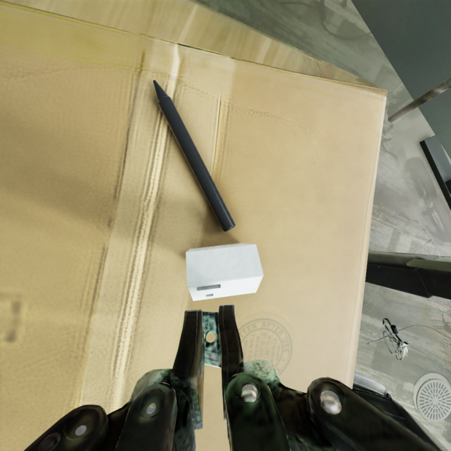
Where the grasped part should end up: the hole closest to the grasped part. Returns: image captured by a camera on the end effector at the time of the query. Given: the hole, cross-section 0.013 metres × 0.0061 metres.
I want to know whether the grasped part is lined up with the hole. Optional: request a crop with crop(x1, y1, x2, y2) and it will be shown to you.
crop(130, 270, 260, 400)
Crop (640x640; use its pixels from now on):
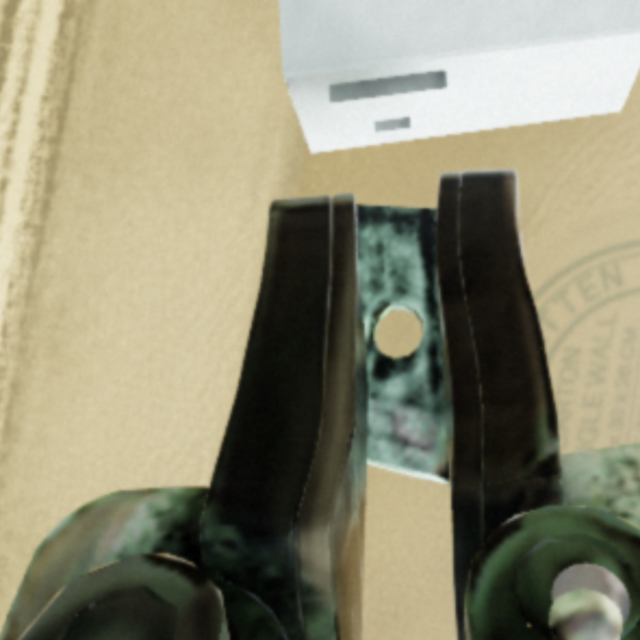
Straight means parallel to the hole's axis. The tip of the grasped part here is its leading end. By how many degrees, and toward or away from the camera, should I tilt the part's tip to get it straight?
5 degrees, toward the camera.
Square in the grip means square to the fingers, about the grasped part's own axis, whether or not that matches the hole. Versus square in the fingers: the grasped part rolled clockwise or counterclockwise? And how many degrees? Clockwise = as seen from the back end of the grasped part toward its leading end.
clockwise, 1°
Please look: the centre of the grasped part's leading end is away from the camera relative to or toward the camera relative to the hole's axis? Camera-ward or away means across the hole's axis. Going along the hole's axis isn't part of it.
away
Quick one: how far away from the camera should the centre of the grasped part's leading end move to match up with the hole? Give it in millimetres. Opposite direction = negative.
-1.8
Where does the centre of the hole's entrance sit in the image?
(387, 86)
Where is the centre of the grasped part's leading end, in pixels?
(394, 203)
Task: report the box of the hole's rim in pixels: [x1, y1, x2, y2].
[325, 69, 446, 103]
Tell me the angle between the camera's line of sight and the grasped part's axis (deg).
72°
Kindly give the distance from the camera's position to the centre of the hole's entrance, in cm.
12.7 cm
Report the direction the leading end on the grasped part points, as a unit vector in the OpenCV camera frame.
[-0.08, -0.78, 0.62]
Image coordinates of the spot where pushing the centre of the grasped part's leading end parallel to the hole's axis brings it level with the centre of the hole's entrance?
(383, 92)
